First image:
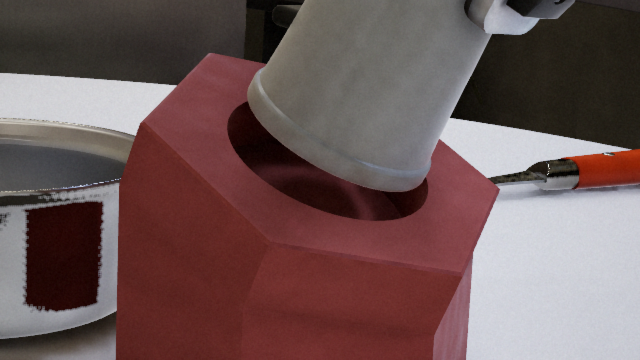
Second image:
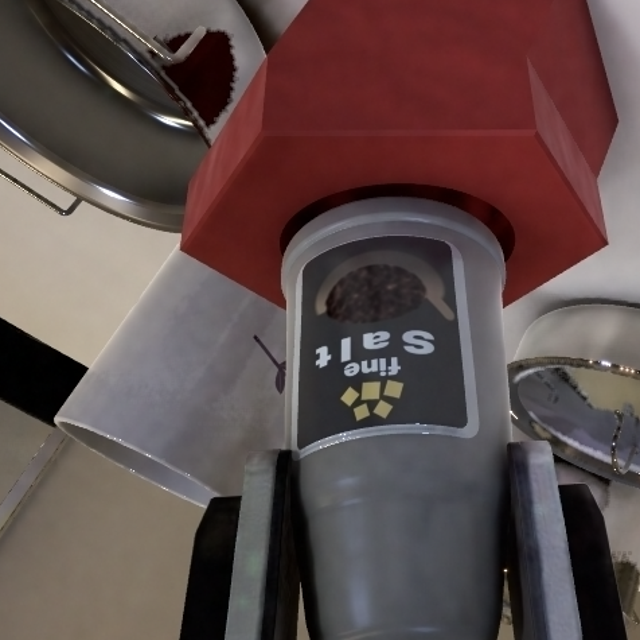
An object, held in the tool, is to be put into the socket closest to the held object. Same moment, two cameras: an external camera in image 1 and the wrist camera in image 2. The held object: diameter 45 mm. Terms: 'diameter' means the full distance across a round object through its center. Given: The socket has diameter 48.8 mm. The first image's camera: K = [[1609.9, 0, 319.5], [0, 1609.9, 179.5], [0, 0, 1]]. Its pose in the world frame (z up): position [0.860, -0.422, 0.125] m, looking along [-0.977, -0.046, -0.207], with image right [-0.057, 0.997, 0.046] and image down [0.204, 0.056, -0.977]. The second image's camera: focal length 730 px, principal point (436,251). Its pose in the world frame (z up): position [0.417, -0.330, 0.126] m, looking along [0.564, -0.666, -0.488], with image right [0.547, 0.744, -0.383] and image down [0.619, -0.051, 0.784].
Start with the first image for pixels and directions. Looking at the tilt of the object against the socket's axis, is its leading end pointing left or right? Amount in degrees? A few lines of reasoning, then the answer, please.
Leading end at (333,137)
30 mm back along its center line: (394,25)
If it were straight, that would be at (380,25)
The difference has a component of 13.3 px right
At about 4.54 px/mm, that's 13.3 / 4.54 = 2.9 mm
Its back end leans asin(2.9 / 30) = 6° that way, so its leading end points left
Answer: left, 6°
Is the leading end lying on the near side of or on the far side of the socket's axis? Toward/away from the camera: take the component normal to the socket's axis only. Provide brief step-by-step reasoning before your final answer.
The first image: leading end at (333,137), socket at (328,155)
The second image: leading end at (394,266), socket at (398,249)
Let g be the gap along the axis, d the offset away from the first image's camera, and s the offset to the right in the first image
s ≈ -0.5 mm
In the first image it looks 4.3 mm out along the axis: 0.88 g + 0.48 d = 4.3
In the second image it looks 3.5 mm out along the axis: 0.87 g - 0.4 d - 0.28 s = 3.5
Solving: g = 4.3 mm, d = 1.0 mm
Answer: far side
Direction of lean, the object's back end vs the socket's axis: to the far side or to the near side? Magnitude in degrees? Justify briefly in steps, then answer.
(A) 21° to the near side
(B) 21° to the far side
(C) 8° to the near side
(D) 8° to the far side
If it were straight, the object would be seen about 62° from end-on
It's seen about 70° from end-on
Its back end leans 70 - 62 = 8° to the far side, so its leading end points to the near side
Answer: D
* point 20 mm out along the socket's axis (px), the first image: (359,82)
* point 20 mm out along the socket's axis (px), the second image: (400,338)
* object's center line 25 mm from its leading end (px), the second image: (397,375)
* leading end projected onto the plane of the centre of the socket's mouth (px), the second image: (393,248)
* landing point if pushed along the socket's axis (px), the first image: (327,153)
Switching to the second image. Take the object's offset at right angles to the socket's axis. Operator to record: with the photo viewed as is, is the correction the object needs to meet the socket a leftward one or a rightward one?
Rightward
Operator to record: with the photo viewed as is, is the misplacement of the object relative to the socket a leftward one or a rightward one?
Leftward
